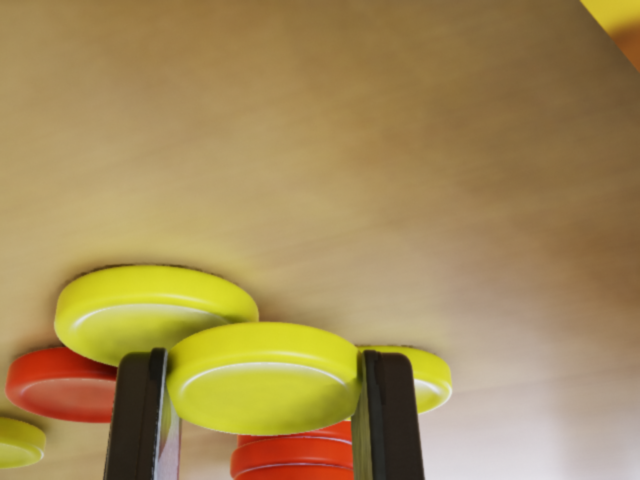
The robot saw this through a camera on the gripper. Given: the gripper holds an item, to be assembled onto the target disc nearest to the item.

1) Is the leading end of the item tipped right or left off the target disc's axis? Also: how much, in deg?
0°

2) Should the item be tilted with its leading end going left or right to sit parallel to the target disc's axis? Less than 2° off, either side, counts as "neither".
neither

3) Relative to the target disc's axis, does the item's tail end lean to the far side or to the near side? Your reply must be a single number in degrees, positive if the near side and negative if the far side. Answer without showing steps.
+5
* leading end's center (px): (265, 366)
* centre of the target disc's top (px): (157, 340)
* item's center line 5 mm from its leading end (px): (265, 396)
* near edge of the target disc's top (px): (153, 298)
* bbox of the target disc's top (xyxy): [53, 298, 257, 373]
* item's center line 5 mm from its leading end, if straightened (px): (265, 397)
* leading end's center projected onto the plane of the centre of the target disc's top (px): (266, 339)
